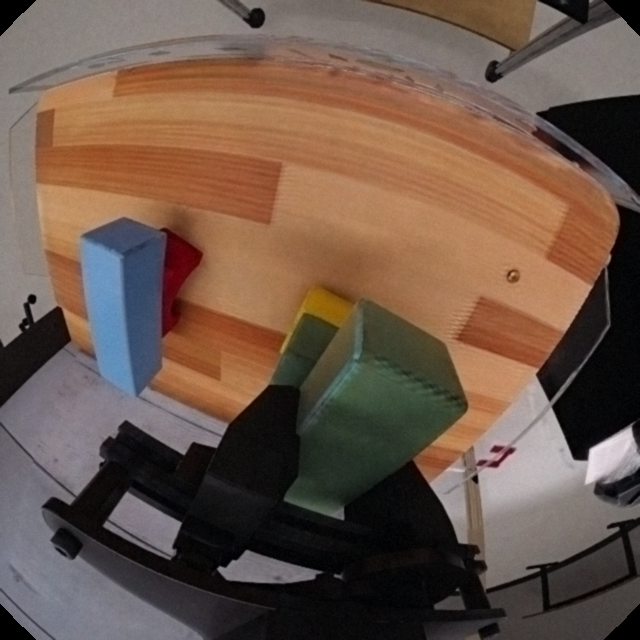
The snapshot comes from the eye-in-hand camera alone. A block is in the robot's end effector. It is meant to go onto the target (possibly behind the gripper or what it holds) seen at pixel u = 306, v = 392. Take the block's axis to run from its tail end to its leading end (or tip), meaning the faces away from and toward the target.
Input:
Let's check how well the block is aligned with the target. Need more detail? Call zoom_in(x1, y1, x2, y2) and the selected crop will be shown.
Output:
zoom_in(190, 250, 480, 540)
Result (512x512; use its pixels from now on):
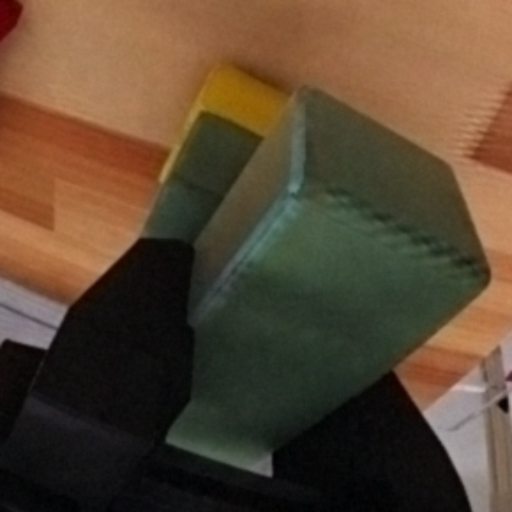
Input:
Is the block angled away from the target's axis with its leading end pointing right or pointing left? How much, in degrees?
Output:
Left, 3 degrees
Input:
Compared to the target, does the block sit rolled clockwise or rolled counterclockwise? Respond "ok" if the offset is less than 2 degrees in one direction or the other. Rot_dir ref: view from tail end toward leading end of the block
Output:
Clockwise
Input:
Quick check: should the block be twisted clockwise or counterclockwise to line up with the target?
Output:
counterclockwise
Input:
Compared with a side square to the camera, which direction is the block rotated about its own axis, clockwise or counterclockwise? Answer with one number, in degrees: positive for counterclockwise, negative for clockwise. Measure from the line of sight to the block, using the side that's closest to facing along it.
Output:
-24
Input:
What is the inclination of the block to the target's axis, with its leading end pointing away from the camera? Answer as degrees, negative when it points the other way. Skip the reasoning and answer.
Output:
5
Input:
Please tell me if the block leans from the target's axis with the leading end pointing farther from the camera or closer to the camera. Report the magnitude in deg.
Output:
Farther, 5 degrees
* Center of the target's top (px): [205, 252]
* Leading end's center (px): [250, 288]
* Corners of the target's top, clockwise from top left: [157, 176], [298, 233], [245, 312], [127, 265]
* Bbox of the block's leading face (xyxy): [112, 75, 453, 404]
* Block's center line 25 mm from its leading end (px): [235, 392]
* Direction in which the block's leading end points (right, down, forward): [0.13, -0.45, 0.88]
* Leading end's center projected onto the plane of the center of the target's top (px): [257, 260]
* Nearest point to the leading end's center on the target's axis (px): [196, 279]
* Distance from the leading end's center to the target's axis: 11 mm
